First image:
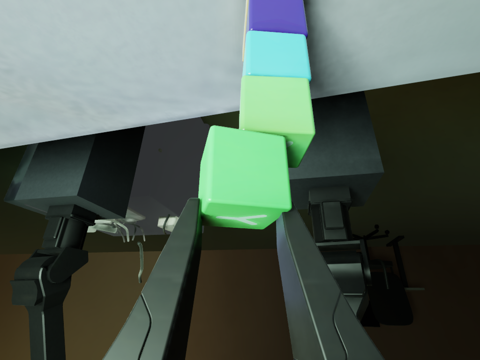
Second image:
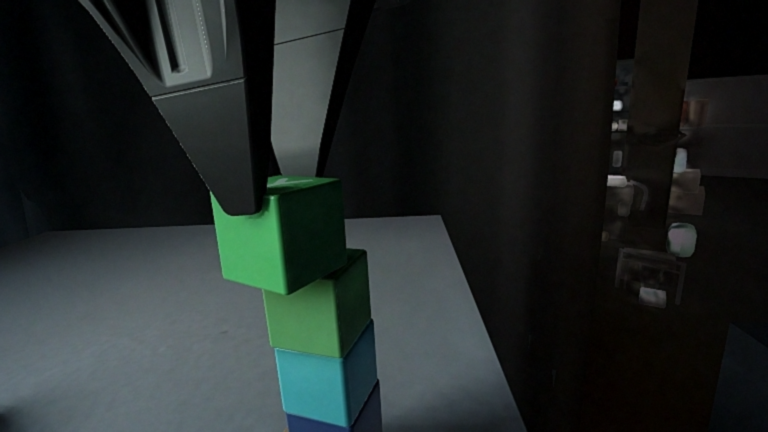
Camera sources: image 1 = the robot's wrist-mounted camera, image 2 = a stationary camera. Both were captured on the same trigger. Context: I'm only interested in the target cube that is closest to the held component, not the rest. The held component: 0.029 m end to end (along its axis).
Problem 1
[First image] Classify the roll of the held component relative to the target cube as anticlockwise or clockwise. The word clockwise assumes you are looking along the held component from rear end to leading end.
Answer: Clockwise

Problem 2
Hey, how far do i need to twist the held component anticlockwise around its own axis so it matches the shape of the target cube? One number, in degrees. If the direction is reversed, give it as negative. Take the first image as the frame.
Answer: +13

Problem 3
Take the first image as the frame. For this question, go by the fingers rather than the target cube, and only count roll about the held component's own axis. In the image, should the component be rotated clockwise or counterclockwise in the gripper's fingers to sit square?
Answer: counterclockwise

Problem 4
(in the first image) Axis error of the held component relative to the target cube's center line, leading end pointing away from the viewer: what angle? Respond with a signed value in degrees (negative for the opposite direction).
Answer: 0

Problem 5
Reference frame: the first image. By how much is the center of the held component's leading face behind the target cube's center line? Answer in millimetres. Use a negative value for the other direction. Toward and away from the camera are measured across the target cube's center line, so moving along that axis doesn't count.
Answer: -4

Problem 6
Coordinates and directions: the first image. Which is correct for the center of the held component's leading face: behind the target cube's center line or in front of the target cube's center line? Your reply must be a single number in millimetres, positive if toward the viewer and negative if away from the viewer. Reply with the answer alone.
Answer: +4

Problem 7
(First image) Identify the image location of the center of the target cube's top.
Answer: (272, 151)

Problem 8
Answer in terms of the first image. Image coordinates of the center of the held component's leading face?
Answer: (239, 150)

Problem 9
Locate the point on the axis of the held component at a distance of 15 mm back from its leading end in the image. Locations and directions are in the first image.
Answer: (240, 182)

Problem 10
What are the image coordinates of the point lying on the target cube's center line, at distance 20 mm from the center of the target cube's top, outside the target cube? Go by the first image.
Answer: (274, 195)

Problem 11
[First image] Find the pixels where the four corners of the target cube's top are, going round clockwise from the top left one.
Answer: (240, 130), (317, 133), (298, 169), (237, 166)

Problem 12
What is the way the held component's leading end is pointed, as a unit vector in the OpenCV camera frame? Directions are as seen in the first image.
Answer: [-0.01, -0.90, 0.43]

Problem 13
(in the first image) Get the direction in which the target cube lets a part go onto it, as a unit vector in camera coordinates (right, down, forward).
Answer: [0.02, -0.90, 0.43]

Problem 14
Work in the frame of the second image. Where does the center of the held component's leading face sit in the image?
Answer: (287, 271)

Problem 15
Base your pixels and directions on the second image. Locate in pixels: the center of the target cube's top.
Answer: (316, 259)

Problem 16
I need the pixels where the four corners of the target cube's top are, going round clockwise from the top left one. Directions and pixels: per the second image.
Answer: (257, 272), (301, 243), (368, 248), (335, 280)

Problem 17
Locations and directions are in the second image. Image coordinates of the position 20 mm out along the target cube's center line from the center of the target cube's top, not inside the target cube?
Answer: (310, 206)

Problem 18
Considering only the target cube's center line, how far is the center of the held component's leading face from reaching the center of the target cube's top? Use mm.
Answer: 1 mm

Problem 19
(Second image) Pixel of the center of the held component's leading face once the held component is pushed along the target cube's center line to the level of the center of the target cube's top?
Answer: (288, 275)

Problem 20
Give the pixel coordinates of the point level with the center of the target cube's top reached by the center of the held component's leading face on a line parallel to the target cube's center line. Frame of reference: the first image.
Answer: (239, 147)
